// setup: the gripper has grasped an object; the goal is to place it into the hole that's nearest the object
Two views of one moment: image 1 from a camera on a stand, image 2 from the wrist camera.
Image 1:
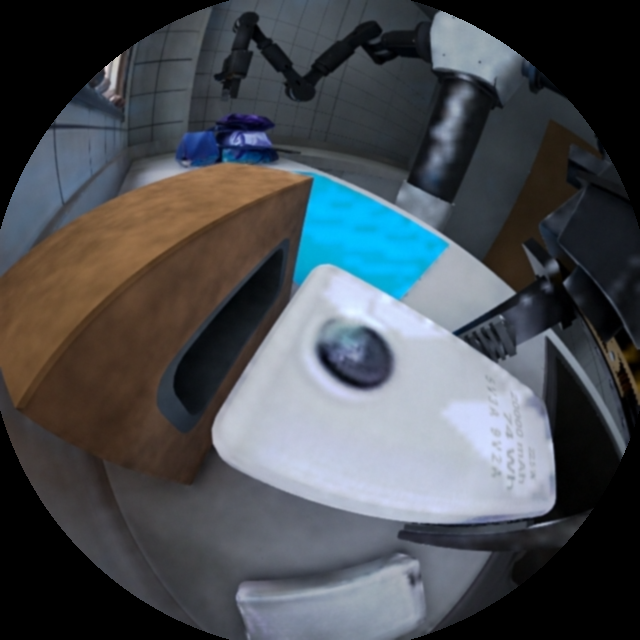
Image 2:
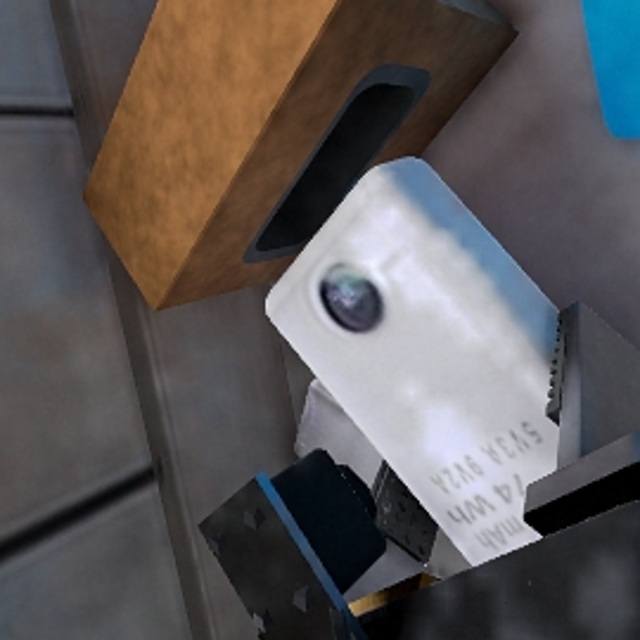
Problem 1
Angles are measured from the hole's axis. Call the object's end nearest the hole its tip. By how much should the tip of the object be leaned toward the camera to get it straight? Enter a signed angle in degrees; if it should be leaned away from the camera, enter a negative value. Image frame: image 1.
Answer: -5°
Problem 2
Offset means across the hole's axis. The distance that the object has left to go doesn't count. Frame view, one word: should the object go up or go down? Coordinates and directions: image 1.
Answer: up
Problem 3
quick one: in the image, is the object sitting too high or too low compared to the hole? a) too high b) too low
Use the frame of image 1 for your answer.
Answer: b
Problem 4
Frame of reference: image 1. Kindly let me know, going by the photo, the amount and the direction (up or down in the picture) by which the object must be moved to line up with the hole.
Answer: Up, 3.1 mm
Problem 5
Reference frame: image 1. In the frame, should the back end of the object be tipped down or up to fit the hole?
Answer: up
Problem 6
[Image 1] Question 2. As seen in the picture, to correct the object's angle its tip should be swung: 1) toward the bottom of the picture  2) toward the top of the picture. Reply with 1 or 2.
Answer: 1
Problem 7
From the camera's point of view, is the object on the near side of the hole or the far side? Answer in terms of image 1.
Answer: The near side.
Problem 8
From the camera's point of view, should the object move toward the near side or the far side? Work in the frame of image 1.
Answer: Toward the far side.
